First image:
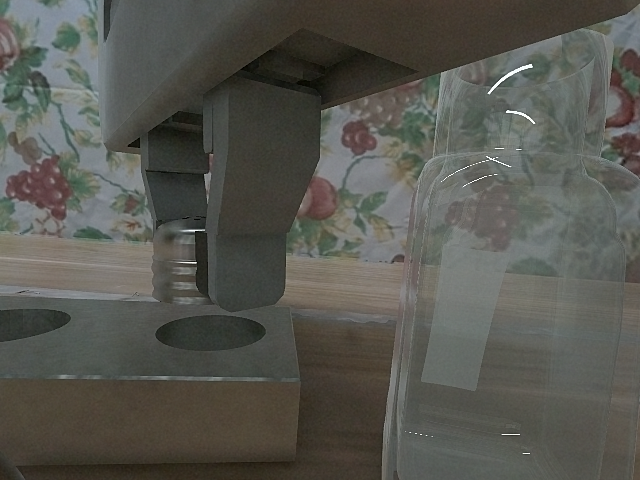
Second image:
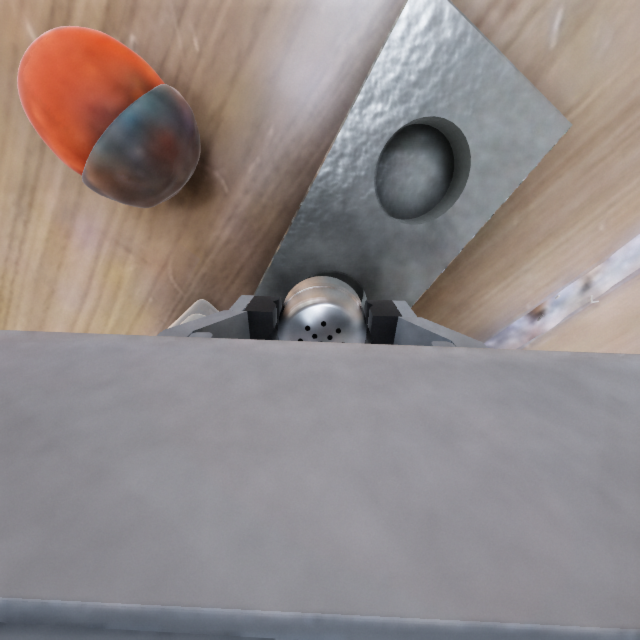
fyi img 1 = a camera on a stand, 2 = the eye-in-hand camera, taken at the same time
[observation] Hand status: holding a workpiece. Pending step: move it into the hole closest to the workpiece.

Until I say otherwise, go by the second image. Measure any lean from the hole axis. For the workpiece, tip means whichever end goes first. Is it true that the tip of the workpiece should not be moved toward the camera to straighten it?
No
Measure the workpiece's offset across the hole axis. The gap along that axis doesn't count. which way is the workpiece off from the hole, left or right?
left
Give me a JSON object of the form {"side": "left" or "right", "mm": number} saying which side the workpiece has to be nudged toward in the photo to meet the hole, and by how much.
{"side": "right", "mm": 3}
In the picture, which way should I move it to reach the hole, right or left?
right
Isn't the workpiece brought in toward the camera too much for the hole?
Yes
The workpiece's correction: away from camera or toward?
Away from the camera.
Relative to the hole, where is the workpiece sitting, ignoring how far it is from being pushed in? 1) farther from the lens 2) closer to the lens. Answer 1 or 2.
2
